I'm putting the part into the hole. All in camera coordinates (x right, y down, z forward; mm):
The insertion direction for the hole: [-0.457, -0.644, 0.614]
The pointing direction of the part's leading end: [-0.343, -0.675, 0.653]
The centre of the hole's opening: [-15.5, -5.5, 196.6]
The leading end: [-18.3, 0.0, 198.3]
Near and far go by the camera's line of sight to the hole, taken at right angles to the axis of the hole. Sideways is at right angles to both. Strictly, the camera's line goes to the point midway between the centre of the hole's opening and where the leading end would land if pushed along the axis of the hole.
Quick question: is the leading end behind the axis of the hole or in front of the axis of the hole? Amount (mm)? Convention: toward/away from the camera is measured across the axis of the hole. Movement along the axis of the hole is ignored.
3.5 mm behind
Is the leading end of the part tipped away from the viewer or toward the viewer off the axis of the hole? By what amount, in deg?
3 degrees away
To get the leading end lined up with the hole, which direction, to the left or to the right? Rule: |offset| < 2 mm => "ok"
Right
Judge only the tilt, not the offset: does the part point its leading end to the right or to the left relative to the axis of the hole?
Right
